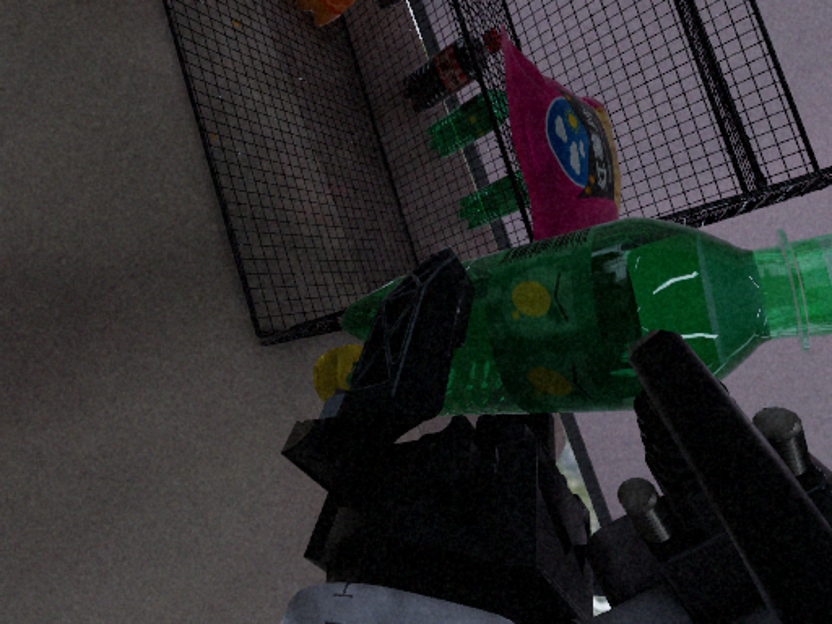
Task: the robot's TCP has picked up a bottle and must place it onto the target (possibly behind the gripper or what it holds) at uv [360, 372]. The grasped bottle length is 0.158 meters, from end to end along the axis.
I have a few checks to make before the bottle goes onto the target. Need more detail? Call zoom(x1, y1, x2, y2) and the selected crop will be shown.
zoom(260, 140, 640, 520)
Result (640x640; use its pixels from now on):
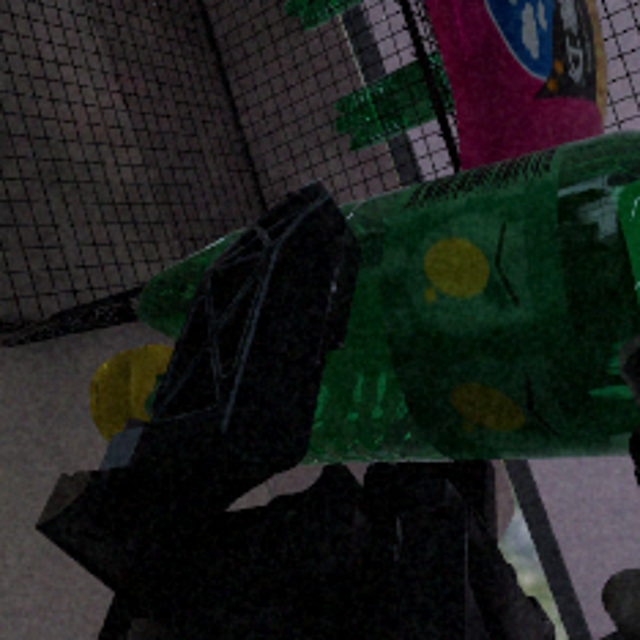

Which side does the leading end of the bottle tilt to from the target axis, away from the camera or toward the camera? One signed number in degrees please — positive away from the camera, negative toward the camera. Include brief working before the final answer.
Leading end at [200, 355]
50 mm back along its center line: [367, 331]
If it were straight, that would be at [363, 304]
The difference has a component of 3.1 px toward the camera
At about 2.03 px/mm, that's 3.1 / 2.03 = 1.5 mm
Its tail end leans asin(1.5 / 50) = 2° that way, so its leading end points away from the camera
So: +2

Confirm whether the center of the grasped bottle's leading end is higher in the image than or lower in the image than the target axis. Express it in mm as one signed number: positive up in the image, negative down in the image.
+6.9

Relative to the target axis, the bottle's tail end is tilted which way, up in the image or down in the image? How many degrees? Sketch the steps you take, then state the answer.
Leading end at [200, 355]
50 mm back along its center line: [367, 331]
If it were straight, that would be at [363, 304]
The difference has a component of 26.3 px down in the image
At about 4.45 px/mm, that's 26.3 / 4.45 = 5.9 mm
Its tail end leans asin(5.9 / 50) = 7° that way, so its leading end points up in the image
So: Down, 7°

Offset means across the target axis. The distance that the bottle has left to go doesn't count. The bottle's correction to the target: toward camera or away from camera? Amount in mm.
Away from camera, 7.2 mm.

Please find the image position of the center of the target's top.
[168, 391]

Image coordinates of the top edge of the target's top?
[155, 343]

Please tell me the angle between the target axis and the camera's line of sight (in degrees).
47°

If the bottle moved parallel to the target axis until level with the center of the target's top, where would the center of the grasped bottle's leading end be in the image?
[145, 373]

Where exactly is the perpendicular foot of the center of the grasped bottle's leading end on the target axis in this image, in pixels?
[224, 375]
